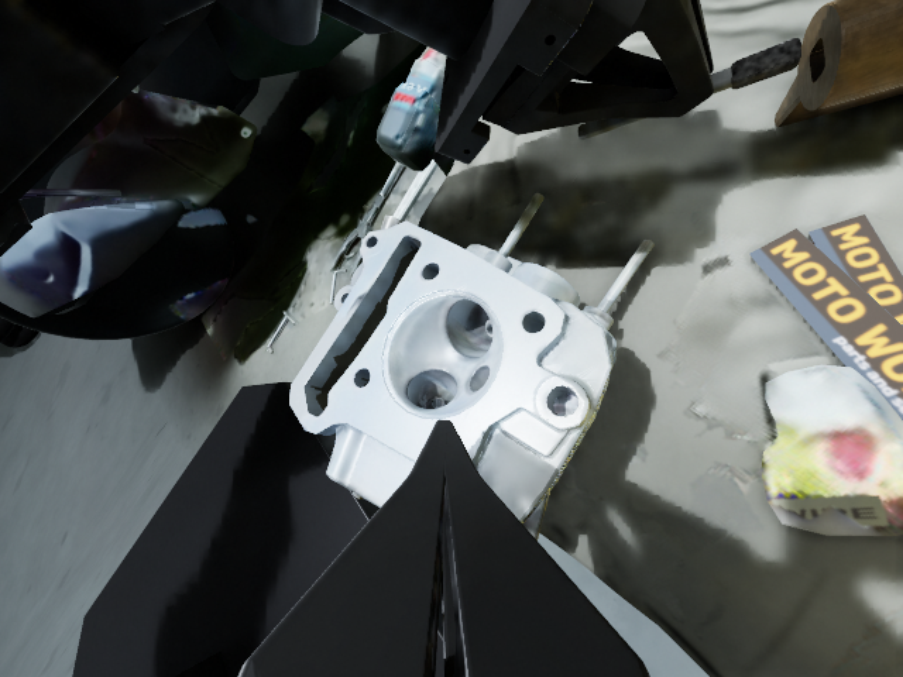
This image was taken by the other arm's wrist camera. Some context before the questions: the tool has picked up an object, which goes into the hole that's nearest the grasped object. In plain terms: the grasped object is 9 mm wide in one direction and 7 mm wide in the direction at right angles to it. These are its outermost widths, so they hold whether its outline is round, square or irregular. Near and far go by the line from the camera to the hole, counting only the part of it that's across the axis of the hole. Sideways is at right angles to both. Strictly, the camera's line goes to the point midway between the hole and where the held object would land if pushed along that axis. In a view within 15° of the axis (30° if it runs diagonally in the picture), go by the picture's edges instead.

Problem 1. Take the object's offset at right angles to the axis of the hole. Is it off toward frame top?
Yes
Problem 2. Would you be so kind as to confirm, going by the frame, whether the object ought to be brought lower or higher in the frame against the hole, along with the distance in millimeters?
Lower, 4.8 mm
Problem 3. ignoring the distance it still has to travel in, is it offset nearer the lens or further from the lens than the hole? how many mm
nearer the lens, 2.2 mm
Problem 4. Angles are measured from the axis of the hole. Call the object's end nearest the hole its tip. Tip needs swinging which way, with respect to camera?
Away from the camera.
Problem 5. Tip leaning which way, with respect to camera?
Toward the camera.
